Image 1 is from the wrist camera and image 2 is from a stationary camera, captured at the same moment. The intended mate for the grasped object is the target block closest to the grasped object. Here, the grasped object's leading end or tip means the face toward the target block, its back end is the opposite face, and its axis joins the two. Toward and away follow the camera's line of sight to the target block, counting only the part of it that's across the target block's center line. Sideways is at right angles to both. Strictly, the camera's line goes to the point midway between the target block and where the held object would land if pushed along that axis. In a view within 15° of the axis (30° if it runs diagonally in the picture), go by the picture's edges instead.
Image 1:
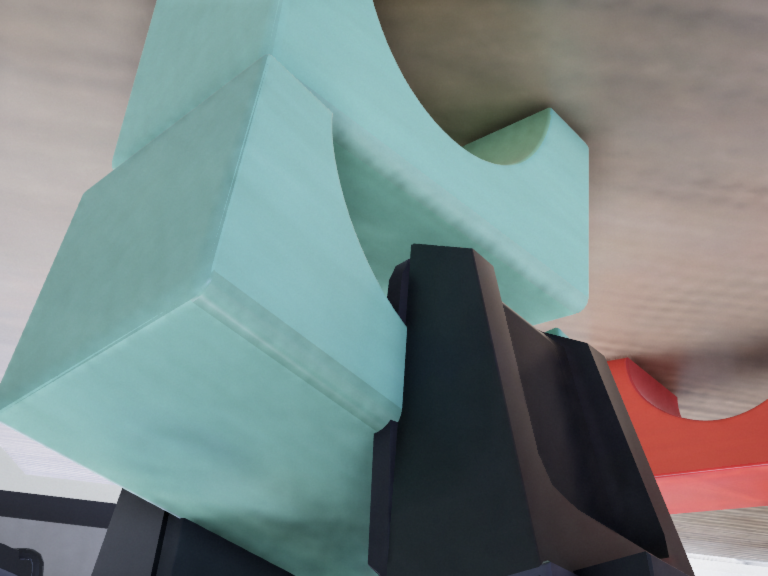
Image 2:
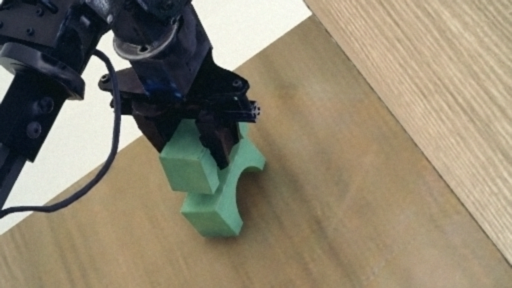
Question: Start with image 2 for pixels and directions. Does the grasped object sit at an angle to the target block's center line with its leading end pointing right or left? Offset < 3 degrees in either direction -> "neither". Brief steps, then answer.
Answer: Leading end at [211, 159]
10 mm back along its center line: [206, 148]
If it were straight, that would be at [203, 150]
The difference has a component of 3.9 px right
At about 1.57 px/mm, that's 3.9 / 1.57 = 2.5 mm
Its back end leans asin(2.5 / 10) = 14° that way, so its leading end points left
Final answer: left

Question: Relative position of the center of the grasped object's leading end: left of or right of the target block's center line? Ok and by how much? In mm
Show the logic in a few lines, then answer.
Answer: Leading end at [211, 159], target block at [211, 172]
Gap along the axis ≈ 8.1 mm
Pushed straight on, it lands at [217, 167]
Its miss has a component of 7.7 px right
Scale that way ≈ 1.55 px/mm
Offset = 7.7 / 1.55 = 5.0 mm
Final answer: right, 5.0 mm
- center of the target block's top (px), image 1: [369, 250]
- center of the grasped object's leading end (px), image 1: [364, 287]
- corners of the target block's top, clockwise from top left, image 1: [104, 174], [265, 74], [592, 313], [432, 356]
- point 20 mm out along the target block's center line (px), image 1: [353, 394]
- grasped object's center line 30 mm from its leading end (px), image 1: [337, 513]
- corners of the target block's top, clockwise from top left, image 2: [208, 135], [244, 132], [215, 210], [178, 212]
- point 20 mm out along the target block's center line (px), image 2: [195, 153]
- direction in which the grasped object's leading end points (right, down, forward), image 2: [0.27, 0.73, 0.63]
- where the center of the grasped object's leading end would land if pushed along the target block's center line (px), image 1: [370, 230]
